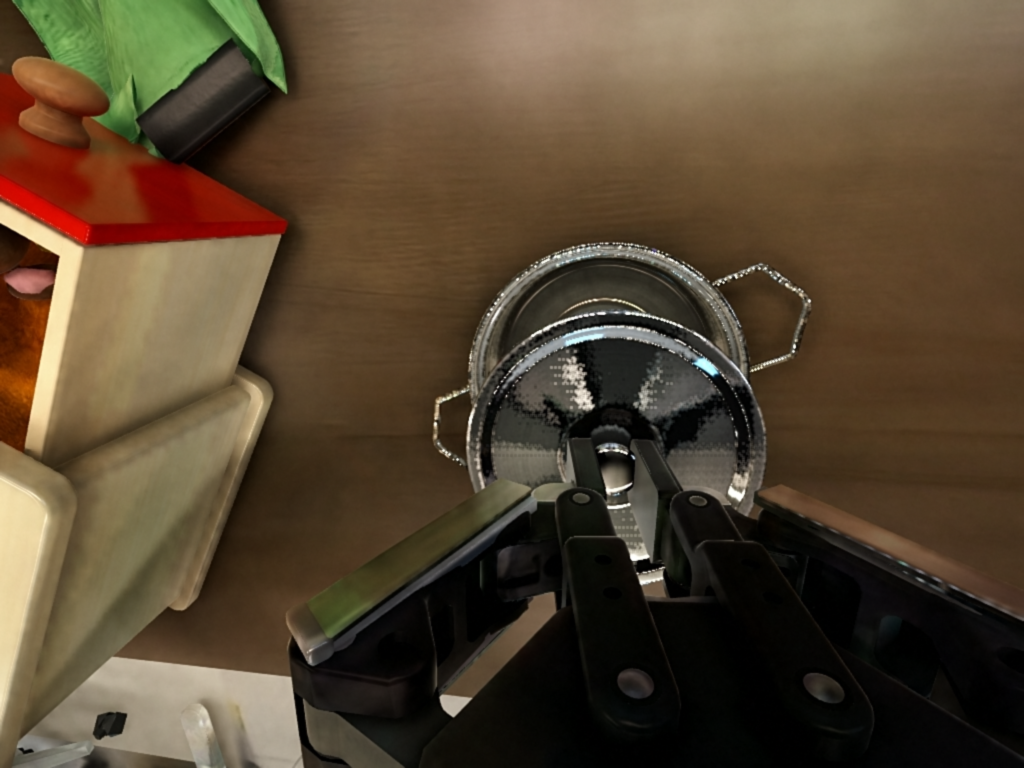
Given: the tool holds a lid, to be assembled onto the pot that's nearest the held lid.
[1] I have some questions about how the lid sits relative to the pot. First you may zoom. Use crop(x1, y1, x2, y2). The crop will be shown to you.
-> crop(400, 140, 940, 680)
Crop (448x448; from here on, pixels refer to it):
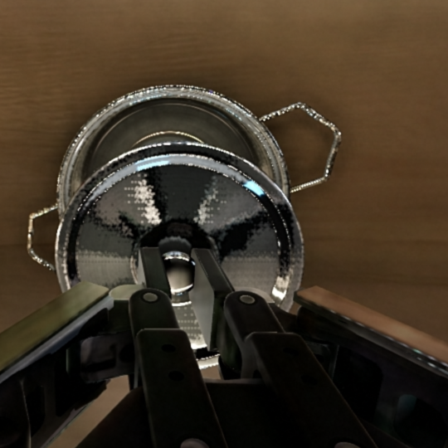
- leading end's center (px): (174, 261)
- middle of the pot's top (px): (168, 203)
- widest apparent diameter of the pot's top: 234 px
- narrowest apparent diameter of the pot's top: 218 px
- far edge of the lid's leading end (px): (176, 367)
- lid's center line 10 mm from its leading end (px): (175, 272)
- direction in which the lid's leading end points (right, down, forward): [0.14, -0.26, 0.95]
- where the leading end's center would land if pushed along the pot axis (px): (173, 243)

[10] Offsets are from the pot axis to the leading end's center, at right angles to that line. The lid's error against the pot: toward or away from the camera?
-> Away

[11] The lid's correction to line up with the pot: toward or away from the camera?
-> Toward

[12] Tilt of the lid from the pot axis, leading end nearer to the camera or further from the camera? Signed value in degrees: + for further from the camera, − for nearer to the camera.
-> 2

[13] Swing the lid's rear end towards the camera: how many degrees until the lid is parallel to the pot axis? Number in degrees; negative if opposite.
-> -2

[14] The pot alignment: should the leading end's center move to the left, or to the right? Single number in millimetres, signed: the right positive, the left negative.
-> -1.9

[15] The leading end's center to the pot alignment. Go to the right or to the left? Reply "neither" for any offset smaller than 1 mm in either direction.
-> left
